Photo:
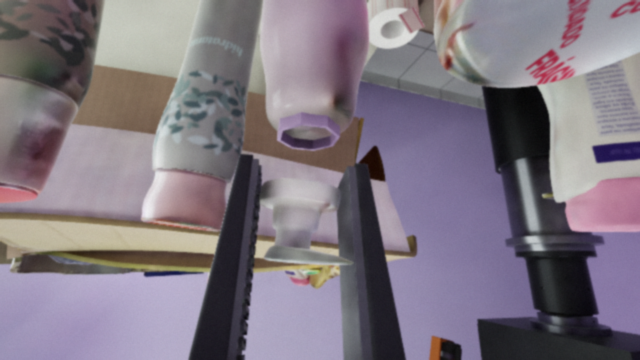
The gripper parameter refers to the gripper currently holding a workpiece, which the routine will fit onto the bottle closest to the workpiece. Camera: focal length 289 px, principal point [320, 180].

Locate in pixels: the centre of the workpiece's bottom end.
[302, 188]
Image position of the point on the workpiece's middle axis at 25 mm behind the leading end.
[295, 253]
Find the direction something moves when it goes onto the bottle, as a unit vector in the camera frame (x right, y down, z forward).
[0.02, -0.96, 0.29]
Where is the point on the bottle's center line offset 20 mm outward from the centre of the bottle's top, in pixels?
[306, 185]
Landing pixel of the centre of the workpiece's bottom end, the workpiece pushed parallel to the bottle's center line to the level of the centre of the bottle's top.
[304, 139]
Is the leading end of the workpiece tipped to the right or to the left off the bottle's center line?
Right
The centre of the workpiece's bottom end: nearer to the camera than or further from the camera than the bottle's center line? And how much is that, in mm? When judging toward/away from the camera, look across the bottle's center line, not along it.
Further, 0.5 mm
